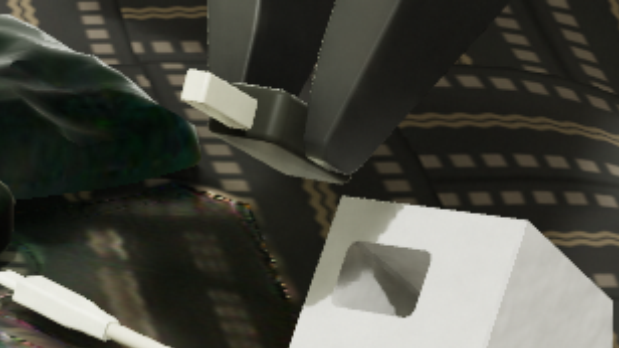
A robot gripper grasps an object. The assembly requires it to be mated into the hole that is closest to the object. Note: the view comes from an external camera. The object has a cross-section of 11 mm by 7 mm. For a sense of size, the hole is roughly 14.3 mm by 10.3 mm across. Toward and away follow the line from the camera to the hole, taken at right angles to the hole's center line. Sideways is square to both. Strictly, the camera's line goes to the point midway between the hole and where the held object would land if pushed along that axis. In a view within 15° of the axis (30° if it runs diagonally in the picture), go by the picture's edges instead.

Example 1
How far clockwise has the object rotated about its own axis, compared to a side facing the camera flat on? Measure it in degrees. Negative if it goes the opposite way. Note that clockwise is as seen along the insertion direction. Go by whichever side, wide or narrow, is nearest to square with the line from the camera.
-18
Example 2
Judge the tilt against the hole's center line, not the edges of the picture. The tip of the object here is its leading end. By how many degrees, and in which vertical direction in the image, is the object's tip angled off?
5° up
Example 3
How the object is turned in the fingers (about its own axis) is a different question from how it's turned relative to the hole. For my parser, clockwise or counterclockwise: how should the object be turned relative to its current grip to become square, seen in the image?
clockwise
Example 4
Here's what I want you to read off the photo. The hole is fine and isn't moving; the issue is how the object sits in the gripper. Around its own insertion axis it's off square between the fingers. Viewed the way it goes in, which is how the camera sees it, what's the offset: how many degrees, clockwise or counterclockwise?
4 degrees counterclockwise
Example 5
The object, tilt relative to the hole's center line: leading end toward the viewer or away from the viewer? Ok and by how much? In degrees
11 deg away
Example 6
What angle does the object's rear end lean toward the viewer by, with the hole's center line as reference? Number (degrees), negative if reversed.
11
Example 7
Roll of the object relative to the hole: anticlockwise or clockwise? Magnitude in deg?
0 deg
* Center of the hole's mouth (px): [381, 278]
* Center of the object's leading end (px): [324, 156]
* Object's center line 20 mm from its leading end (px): [257, 118]
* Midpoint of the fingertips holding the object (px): [291, 157]
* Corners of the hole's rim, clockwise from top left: [351, 239], [434, 251], [411, 319], [328, 305]
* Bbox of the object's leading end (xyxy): [283, 126, 365, 187]
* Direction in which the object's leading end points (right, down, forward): [0.37, 0.17, 0.91]
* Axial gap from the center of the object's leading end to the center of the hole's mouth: 21 mm
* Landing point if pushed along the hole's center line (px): [396, 218]
